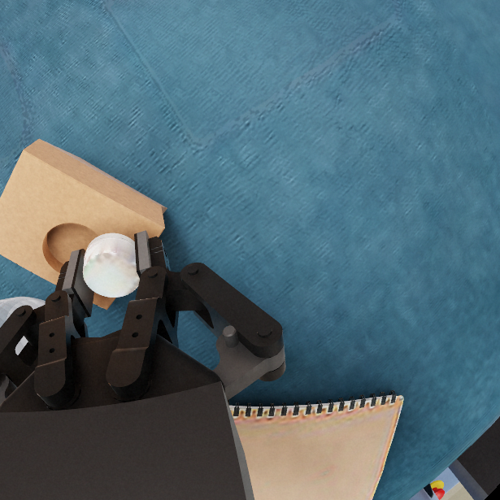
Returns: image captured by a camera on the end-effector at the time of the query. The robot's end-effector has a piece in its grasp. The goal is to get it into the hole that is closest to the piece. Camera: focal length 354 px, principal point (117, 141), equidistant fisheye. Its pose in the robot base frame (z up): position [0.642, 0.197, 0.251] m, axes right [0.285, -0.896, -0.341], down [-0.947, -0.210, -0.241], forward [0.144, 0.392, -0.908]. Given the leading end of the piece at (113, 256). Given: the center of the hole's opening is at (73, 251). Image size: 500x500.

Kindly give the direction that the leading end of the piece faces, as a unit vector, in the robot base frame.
[0.37, 0.41, -0.84]
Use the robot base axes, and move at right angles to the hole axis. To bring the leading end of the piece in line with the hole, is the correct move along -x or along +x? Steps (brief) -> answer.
Move right ≈ -23.4 mm, along [0.06, -0.92, -0.38]
Move farther from the camera ≈ 8.0 mm, along [-0.94, 0.08, -0.33]
x: -23.4 × 0.06 + 8.0 × -0.94 = -8.9 mm
=> -x
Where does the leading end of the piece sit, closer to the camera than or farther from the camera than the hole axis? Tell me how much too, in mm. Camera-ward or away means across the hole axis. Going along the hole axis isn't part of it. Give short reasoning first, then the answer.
Leading end at (113, 256), hole at (73, 251)
Gap along the axis ≈ 8.9 mm
Pushed straight in, it lands at (114, 249)
Its miss has a component of 11.5 px closer to the camera
Scale that way ≈ 1.44 px/mm
Offset = 11.5 / 1.44 = 8.0 mm
=> Closer, 8.0 mm
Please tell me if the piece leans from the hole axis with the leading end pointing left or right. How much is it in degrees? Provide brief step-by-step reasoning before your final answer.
Leading end at (113, 256)
10 mm back along its center line: (112, 266)
If it were straight, that would be at (112, 265)
The difference has a component of 0.6 px right
At about 1.84 px/mm, that's 0.6 / 1.84 = 0.3 mm
Its tail end leans asin(0.3 / 10) = 2° that way, so its leading end points left
=> Left, 2°
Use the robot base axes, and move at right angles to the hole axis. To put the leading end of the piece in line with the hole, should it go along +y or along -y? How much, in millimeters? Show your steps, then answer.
Move right ≈ -23.4 mm, along [0.06, -0.92, -0.38]
Move farther from the camera ≈ 8.0 mm, along [-0.94, 0.08, -0.33]
y: -23.4 × -0.92 + 8.0 × 0.08 = 22.2 mm
=> +y, 22.2 mm
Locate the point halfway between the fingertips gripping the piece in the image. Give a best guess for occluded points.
(114, 259)
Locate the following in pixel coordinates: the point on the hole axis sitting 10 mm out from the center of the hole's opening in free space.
(70, 259)
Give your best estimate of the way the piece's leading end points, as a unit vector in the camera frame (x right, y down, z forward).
[0.03, -0.24, 0.97]
